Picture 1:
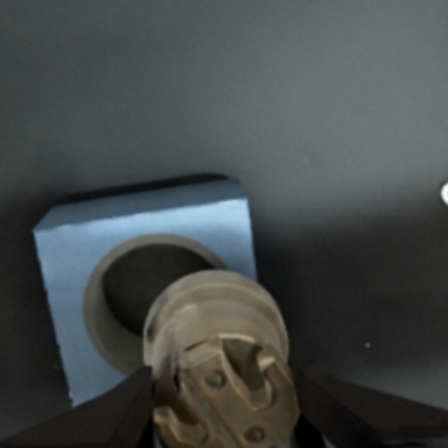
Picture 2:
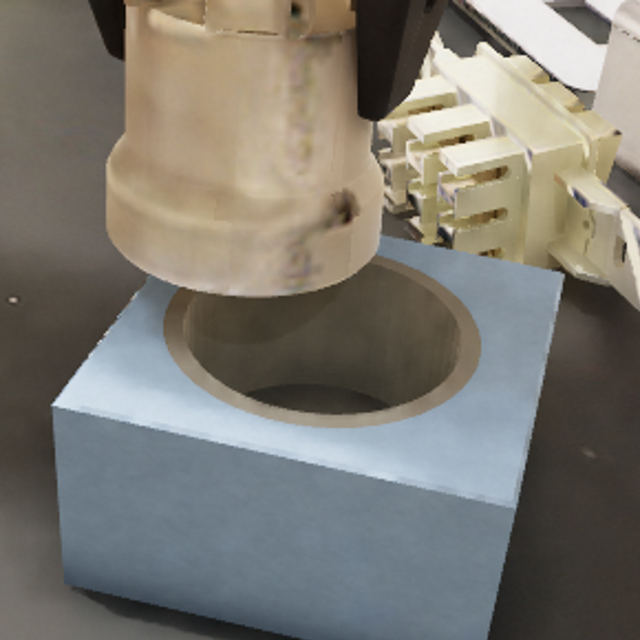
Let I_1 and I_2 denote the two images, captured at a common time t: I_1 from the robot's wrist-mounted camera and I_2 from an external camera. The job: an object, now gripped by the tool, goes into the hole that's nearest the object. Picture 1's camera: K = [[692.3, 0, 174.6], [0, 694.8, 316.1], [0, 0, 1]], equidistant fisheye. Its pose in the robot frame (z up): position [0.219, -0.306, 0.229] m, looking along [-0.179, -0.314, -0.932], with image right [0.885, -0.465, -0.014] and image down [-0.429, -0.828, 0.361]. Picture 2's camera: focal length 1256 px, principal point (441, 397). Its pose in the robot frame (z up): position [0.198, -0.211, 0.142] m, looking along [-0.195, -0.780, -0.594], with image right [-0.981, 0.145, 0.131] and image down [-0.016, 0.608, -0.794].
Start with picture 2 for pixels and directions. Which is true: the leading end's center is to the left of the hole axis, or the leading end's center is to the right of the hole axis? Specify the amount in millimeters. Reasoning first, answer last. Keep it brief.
Leading end at (245, 231), hole at (325, 327)
Gap along the axis ≈ 10.1 mm
Pushed straight in, it lands at (243, 288)
Its miss has a component of 84.4 px left
Scale that way ≈ 6.56 px/mm
Offset = 84.4 / 6.56 = 12.9 mm
Final answer: 12.9 mm left
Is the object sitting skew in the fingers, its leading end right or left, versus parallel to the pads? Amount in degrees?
0°
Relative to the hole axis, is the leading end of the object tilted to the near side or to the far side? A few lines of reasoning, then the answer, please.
Leading end at (245, 231)
30 mm back along its center line: (254, 37)
If it were straight, that would be at (253, 41)
The difference has a component of 4.1 px to the far side
At about 2.78 px/mm, that's 4.1 / 2.78 = 1.5 mm
Its rear end leans asin(1.5 / 30) = 3° that way, so its leading end points to the near side
Final answer: Near side
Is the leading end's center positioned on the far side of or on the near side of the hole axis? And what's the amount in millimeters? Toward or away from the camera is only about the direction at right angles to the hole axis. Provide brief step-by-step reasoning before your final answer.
Picture 2: leading end at (245, 231), hole at (325, 327)
Picture 1: leading end at (214, 336), hole at (161, 311)
Let g be the gap along the axis, d the offset away from picture 2's camera, and s the offset to the right in picture 2
s ≈ -12.9 mm
In picture 2 it looks 13.3 mm out along the axis: 0.83 g + 0.56 d + 0.02 s = 13.3
In picture 1 it looks 5.6 mm out along the axis: 0.36 g + 0.82 d + 0.44 s = 5.6
Solving: g = 10.0 mm, d = 9.3 mm
Final answer: 9.3 mm to the far side
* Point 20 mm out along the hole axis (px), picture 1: (159, 337)
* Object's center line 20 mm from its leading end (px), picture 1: (218, 368)
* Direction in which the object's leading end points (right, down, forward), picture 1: [0.00, -0.40, 0.91]
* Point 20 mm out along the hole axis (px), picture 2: (335, 211)
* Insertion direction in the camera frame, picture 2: [-0.13, 0.79, 0.59]
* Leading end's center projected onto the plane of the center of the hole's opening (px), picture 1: (212, 323)
